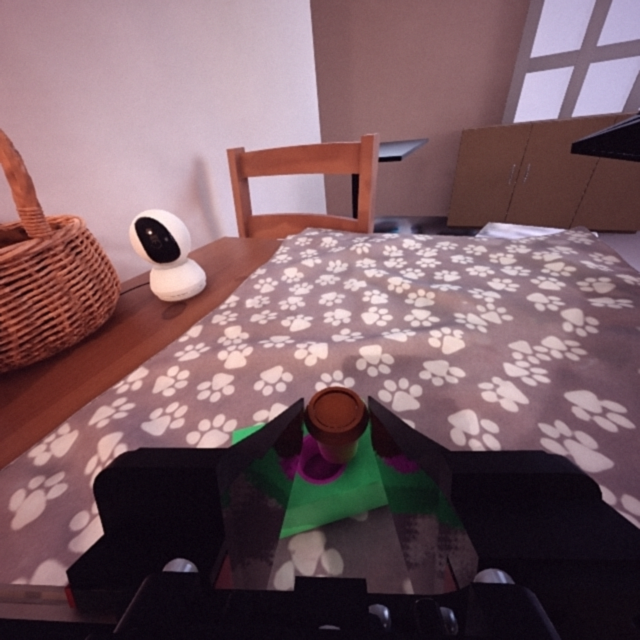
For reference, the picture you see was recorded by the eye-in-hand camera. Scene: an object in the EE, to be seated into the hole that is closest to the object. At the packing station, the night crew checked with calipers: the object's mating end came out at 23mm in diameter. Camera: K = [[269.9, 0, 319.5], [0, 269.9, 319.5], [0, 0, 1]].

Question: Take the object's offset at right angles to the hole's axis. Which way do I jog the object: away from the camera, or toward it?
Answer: toward
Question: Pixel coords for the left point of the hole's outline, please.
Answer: (297, 459)
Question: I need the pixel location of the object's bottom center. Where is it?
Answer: (338, 446)
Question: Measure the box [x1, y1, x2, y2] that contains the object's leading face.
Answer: [319, 430, 357, 465]
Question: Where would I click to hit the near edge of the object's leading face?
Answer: (341, 465)
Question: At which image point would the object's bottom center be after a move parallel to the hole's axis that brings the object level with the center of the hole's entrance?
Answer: (338, 448)
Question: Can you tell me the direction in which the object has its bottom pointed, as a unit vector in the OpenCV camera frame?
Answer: [0.08, 0.83, 0.55]
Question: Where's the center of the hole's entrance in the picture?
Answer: (320, 455)
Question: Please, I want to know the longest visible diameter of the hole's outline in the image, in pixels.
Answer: 47 px
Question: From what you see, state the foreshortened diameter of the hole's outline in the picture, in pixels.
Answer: 45 px
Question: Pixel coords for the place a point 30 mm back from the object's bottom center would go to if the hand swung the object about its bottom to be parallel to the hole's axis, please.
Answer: (334, 411)
